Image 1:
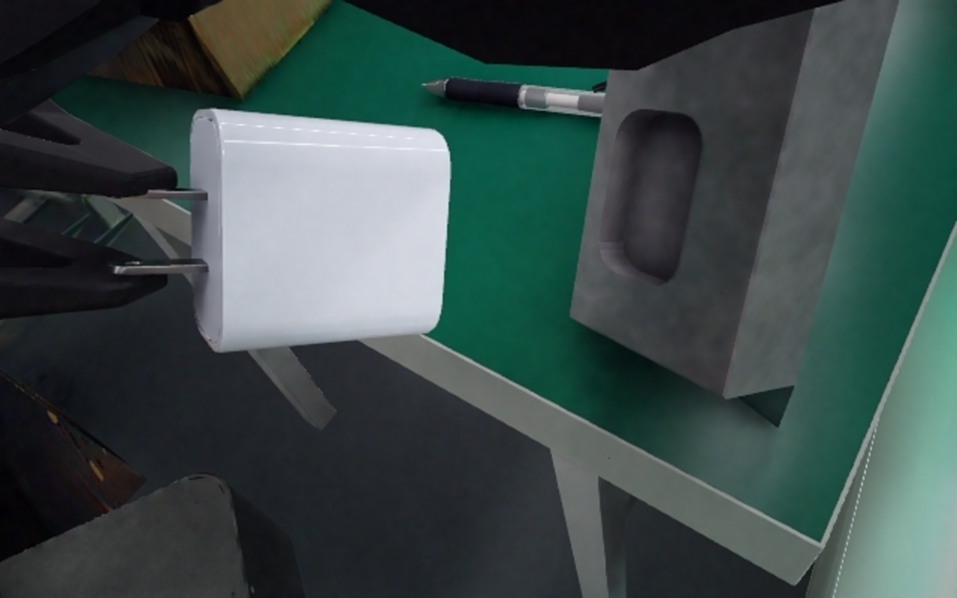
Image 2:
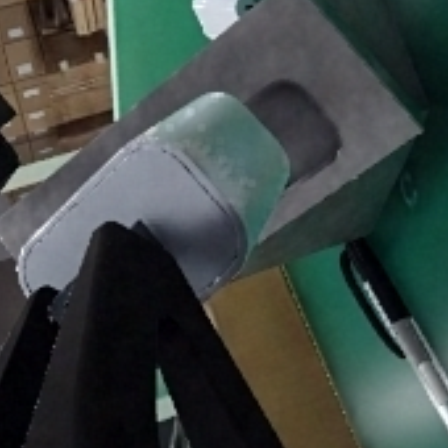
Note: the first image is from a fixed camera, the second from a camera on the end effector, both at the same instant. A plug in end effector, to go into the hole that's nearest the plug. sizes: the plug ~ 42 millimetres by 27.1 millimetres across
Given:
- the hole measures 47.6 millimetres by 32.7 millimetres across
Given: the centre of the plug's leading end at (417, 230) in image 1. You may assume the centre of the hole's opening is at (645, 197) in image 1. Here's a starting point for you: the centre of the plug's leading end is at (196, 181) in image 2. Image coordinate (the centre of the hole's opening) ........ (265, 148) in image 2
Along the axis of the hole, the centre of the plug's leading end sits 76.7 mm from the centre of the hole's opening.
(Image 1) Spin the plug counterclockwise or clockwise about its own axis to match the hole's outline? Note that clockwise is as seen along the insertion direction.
clockwise
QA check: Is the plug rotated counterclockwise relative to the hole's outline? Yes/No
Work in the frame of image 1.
Yes
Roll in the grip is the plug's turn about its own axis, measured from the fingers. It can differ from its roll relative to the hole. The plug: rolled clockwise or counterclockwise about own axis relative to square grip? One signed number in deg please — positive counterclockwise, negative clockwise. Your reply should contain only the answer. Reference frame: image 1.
6
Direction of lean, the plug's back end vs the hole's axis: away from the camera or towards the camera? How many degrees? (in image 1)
1° towards
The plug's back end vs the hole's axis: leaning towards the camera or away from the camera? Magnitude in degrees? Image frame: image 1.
1° towards
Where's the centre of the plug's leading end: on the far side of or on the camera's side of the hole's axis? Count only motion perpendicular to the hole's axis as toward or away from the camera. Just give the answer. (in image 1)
camera's side
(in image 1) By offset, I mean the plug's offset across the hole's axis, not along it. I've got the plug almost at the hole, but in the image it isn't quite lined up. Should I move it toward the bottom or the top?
top
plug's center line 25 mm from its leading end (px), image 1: (301, 230)
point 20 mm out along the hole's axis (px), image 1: (591, 196)
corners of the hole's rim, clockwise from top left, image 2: (183, 149), (288, 68), (354, 147), (242, 226)
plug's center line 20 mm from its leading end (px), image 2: (168, 211)
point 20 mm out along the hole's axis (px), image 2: (253, 165)
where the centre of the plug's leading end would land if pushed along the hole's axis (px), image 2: (258, 110)
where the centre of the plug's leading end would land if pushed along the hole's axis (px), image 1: (670, 229)
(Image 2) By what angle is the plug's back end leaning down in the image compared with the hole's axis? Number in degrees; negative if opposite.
0
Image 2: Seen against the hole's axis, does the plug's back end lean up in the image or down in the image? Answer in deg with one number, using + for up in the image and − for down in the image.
0
